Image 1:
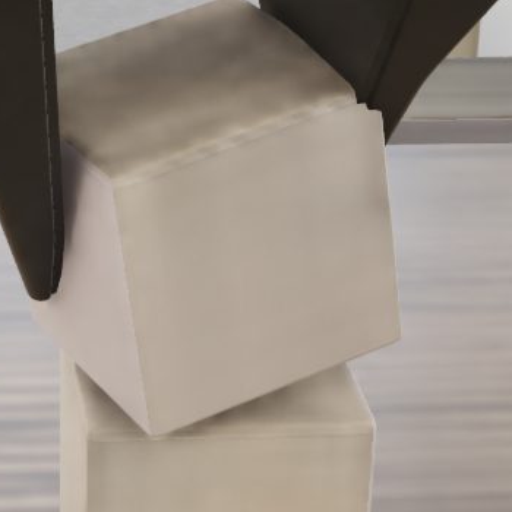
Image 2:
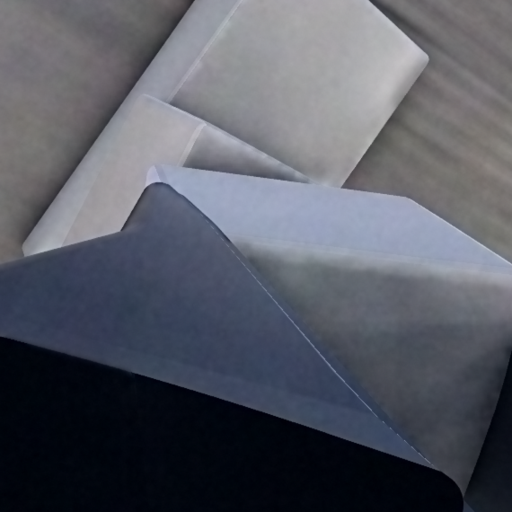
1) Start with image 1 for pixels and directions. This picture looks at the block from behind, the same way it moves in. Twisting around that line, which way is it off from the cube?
Counterclockwise.
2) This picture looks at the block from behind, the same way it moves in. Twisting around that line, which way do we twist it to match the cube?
Clockwise.
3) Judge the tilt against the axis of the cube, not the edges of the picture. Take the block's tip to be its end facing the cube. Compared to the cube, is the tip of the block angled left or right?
Right.
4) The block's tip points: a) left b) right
b
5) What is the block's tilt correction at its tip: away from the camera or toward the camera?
The tip needs 5° toward the camera.
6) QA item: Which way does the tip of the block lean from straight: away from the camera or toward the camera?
The tip leans 5° away from the camera.
